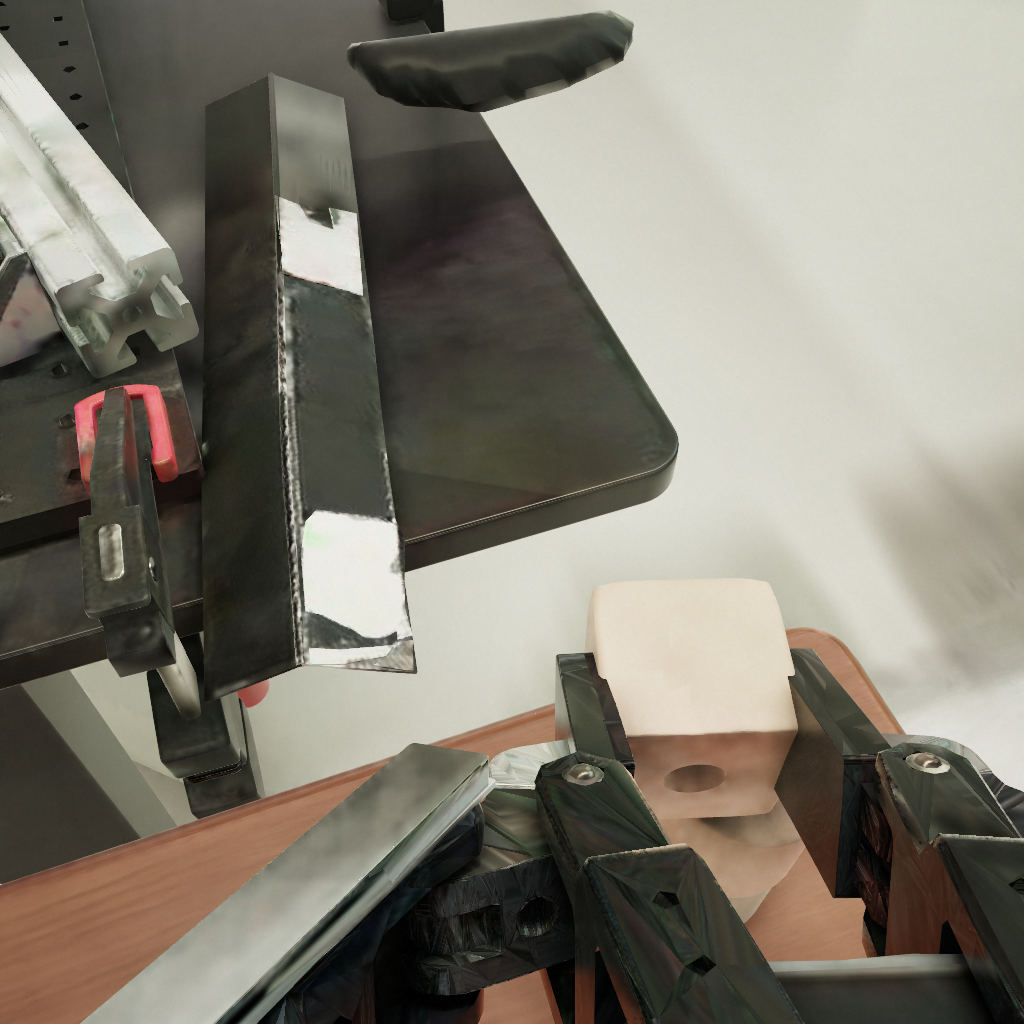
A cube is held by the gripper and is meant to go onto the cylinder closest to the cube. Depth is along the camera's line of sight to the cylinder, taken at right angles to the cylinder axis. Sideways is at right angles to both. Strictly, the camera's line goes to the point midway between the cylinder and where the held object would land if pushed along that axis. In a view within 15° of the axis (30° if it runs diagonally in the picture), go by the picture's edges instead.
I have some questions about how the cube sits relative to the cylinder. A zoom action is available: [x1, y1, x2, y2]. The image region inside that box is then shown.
[390, 430, 940, 980]
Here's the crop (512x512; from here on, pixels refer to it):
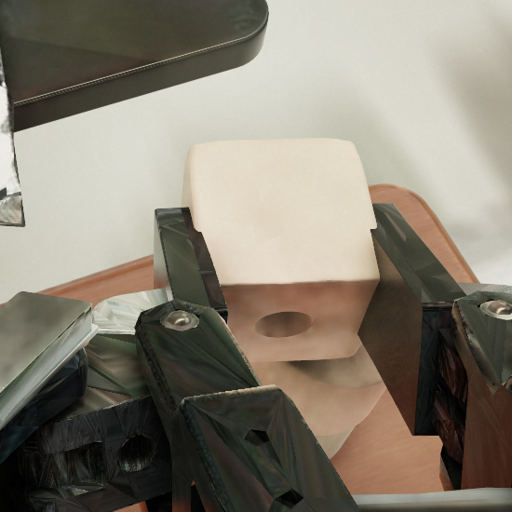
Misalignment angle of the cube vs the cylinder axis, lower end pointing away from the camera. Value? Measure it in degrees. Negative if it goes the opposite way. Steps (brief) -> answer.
If it were straight, the cube would be seen about 26° from end-on
It's seen about 29° from end-on
Its top leans 29 - 26 = 3° away from the camera, so its lower end points towards the camera
Answer: -3
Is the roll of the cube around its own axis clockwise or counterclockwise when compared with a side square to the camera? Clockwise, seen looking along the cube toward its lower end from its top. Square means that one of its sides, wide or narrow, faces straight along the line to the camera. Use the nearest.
counterclockwise
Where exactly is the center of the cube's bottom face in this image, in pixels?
(262, 292)
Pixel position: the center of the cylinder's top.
(337, 311)
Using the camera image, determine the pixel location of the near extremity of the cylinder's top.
(314, 381)
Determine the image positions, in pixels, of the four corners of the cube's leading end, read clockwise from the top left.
(178, 229), (328, 226), (355, 360), (189, 365)
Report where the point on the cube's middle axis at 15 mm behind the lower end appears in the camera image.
(272, 251)
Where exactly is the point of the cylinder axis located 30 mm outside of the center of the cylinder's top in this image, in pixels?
(371, 234)
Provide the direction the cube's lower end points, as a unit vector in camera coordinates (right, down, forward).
[0.00, 0.64, 0.76]
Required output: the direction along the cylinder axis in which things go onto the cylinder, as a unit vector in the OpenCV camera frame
[0.00, 0.61, 0.79]
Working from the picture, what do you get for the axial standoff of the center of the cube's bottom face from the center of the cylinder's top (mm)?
2.1
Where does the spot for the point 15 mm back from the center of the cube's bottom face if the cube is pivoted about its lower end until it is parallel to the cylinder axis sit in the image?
(273, 254)
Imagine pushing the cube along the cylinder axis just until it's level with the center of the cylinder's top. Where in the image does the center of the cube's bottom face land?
(261, 296)
